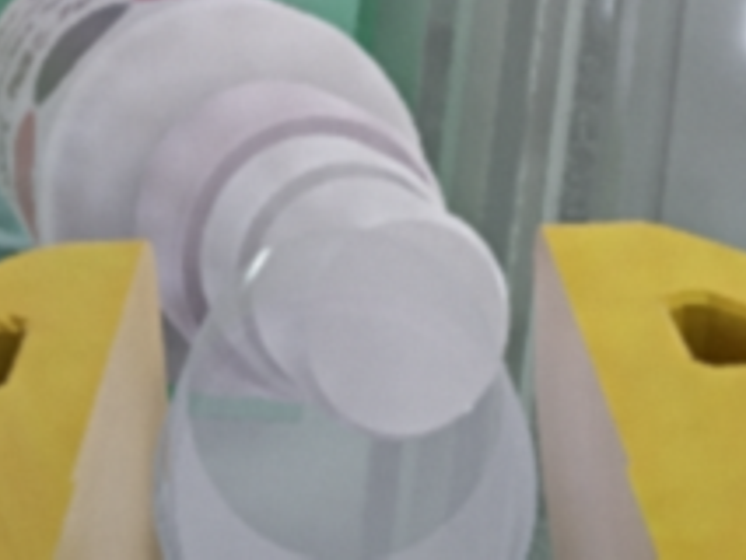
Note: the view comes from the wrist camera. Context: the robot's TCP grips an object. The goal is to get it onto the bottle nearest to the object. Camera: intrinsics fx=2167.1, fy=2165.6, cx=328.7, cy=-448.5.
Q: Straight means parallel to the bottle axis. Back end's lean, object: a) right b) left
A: b

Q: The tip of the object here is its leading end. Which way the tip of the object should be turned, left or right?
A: It should be turned to the left.

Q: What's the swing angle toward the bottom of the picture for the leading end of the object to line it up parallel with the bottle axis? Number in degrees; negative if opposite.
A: -4.7

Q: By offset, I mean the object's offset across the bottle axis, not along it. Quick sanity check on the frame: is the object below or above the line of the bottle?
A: Below

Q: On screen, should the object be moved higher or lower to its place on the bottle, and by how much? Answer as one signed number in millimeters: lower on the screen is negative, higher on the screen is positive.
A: +1.9 mm

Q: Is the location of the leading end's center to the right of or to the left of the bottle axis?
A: left

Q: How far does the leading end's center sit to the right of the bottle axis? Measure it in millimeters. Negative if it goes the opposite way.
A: -4.9

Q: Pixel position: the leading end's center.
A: (345, 391)

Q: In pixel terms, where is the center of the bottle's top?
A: (406, 325)

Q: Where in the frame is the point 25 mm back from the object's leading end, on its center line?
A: (344, 491)

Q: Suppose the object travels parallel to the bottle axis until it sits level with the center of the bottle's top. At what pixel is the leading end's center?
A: (319, 365)

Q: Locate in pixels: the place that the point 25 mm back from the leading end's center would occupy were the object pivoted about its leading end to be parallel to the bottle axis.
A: (490, 540)
